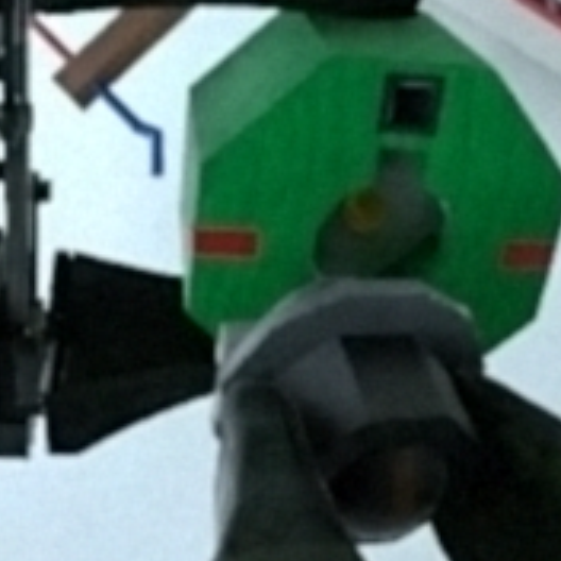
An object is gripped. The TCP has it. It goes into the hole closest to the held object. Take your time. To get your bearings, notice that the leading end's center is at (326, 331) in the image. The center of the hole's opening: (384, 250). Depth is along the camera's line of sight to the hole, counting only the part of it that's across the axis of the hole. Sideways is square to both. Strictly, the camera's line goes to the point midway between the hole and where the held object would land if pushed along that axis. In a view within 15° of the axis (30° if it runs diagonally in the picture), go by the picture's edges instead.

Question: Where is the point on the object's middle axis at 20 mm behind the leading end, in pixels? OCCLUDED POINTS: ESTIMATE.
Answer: (361, 423)
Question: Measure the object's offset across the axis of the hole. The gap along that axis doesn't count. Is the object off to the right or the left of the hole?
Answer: It's off to the left.
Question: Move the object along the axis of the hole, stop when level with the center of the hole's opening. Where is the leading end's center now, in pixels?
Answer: (311, 282)
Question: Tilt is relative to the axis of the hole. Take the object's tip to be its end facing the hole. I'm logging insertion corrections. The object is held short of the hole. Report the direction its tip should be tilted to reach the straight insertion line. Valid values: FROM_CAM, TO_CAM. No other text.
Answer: FROM_CAM
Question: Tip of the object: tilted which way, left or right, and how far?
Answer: 2° to the left
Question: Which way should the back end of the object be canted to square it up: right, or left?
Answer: It should be canted left.
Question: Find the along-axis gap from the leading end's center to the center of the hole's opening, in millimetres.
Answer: 15 mm
